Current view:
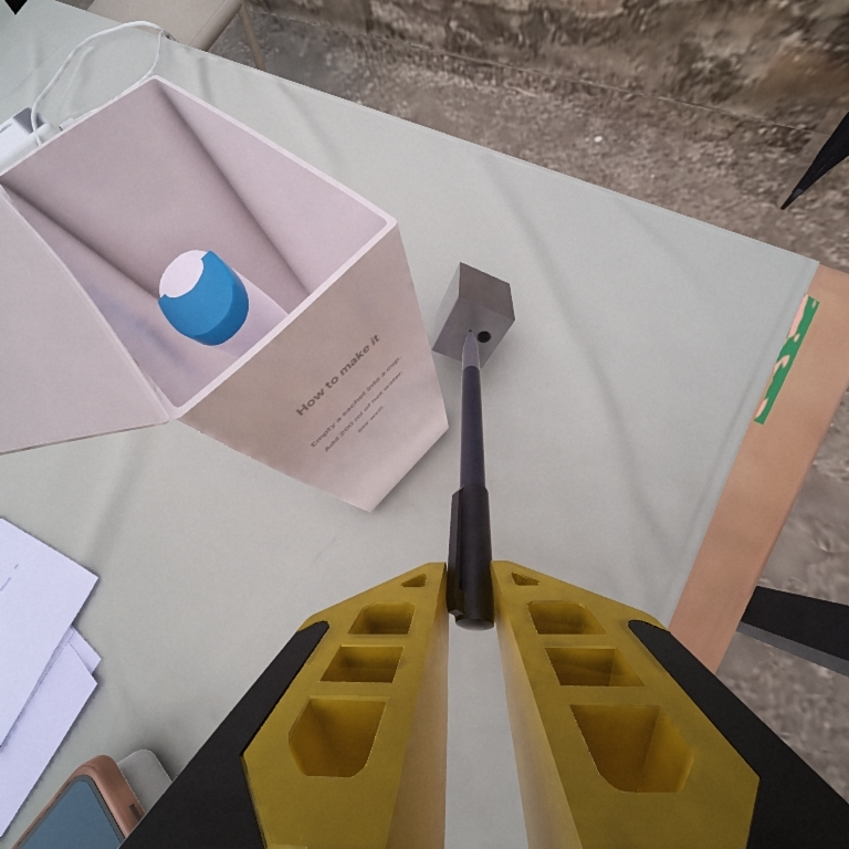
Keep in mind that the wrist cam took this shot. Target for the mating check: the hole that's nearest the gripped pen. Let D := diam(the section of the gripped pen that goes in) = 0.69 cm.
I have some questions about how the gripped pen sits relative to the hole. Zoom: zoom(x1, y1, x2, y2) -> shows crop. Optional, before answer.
zoom(420, 280, 540, 400)
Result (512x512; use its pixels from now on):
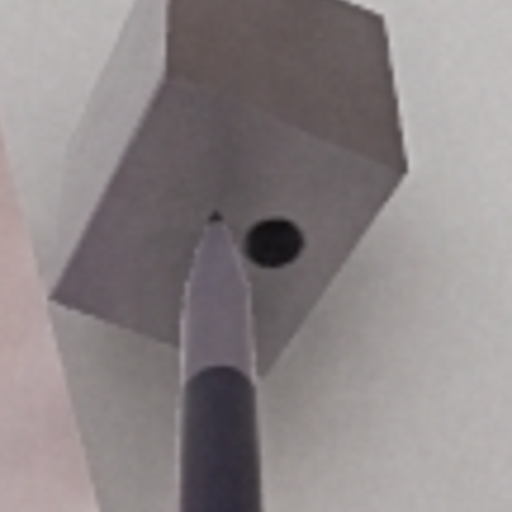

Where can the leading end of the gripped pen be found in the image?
[215, 212]

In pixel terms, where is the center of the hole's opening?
[273, 243]

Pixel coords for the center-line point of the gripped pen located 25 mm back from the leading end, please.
[216, 316]

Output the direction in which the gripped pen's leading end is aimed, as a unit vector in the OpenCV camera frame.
[0.09, -0.70, 0.71]

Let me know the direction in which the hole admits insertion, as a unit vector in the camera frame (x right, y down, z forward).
[0.09, -0.76, 0.64]

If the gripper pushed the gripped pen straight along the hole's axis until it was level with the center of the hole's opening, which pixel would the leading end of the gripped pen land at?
[215, 207]

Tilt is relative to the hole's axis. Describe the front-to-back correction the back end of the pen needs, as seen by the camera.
Leaning away from the camera

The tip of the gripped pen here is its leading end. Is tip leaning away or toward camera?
away

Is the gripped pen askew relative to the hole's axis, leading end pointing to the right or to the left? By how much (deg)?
0 degrees

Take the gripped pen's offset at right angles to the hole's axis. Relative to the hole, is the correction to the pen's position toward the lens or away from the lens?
Away from the lens

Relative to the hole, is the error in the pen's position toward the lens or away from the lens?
Toward the lens
